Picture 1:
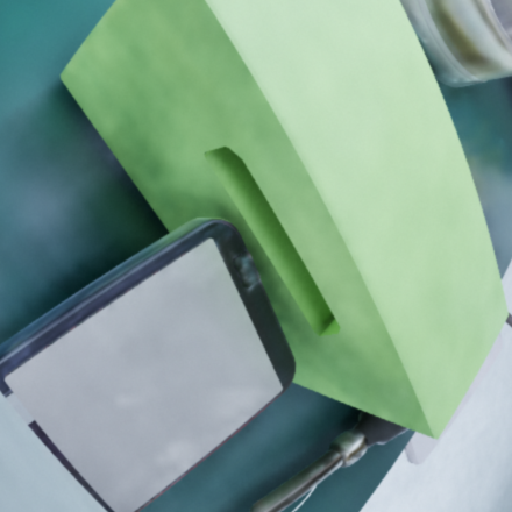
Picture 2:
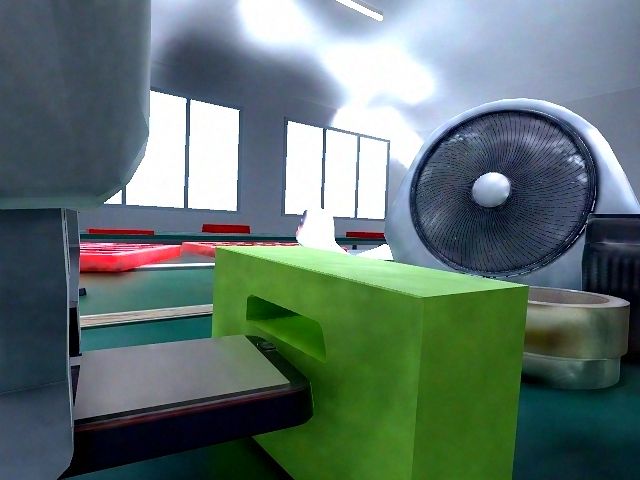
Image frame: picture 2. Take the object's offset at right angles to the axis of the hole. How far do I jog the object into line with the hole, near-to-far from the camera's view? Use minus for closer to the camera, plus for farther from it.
+7.0 mm

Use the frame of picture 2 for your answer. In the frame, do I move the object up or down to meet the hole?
up

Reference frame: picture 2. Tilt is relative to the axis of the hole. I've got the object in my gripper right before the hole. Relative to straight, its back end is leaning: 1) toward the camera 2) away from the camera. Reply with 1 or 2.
2

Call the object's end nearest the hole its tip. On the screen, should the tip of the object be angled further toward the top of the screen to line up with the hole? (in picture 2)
Yes

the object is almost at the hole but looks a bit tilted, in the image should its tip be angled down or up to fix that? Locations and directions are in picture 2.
its tip should be angled up.
